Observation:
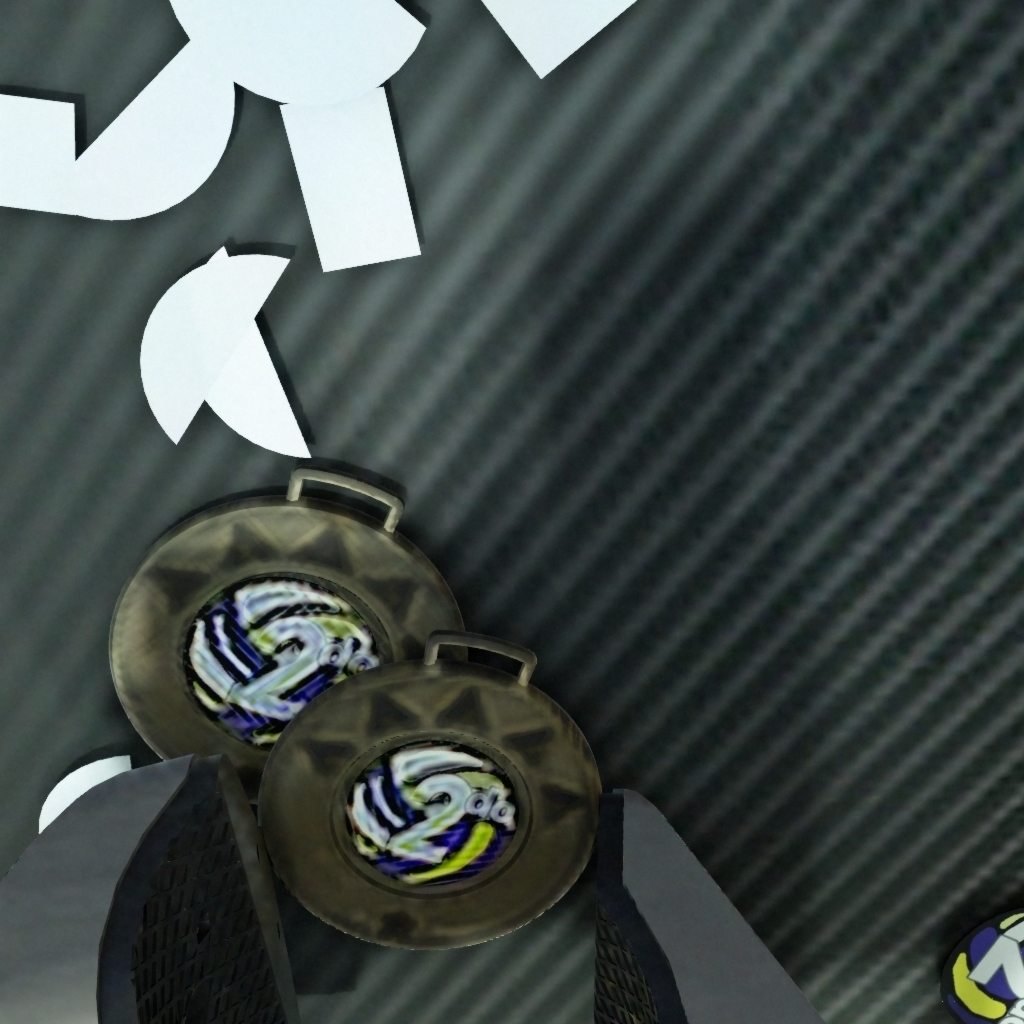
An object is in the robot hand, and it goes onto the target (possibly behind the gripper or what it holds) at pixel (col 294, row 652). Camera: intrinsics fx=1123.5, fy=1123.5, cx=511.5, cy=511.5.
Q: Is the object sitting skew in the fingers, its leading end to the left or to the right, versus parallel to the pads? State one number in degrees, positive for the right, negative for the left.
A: 0
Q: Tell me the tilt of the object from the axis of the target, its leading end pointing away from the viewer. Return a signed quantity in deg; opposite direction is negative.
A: 1
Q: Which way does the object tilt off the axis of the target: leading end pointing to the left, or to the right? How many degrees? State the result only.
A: left, 1 degree
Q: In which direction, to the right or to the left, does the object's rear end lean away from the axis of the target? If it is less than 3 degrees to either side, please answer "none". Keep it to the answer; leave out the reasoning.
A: none
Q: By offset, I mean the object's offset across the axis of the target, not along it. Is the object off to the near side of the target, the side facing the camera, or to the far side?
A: far
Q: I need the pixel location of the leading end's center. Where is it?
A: (436, 793)
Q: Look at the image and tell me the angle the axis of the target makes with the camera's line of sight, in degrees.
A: 31 degrees
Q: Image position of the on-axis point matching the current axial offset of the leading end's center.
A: (293, 657)
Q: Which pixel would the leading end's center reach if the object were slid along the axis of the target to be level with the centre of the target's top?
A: (436, 787)
